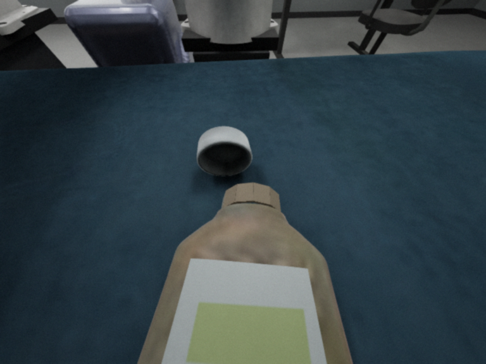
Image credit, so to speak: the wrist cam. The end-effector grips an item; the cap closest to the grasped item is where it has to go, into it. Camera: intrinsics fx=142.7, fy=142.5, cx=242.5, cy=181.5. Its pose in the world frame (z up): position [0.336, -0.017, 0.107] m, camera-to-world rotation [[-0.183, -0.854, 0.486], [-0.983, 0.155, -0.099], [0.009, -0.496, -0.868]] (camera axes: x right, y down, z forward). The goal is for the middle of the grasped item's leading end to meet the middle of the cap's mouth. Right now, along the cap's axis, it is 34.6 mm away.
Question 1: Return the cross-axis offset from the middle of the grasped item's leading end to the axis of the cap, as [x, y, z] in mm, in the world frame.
[0.8, 14.2, -1.9]

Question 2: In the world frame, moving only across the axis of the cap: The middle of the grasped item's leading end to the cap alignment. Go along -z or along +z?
-z

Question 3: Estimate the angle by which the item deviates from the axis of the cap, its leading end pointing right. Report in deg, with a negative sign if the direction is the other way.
10.9

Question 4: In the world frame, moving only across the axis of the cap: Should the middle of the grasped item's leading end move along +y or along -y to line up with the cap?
+y

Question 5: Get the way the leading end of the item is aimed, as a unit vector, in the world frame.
[0.95, -0.25, -0.20]

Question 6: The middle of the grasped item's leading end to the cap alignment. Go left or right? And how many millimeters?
left, 14 mm

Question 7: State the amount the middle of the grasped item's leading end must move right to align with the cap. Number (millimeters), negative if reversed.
-14

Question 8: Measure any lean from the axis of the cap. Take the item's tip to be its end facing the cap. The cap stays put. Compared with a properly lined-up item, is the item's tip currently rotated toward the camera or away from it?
The tip is rotated 12.1° away from the camera.
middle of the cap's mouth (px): (225, 161)
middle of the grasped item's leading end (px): (251, 200)
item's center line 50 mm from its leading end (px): (246, 304)
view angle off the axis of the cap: 51.8°
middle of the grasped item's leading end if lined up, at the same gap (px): (228, 204)
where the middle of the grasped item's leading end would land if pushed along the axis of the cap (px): (244, 158)
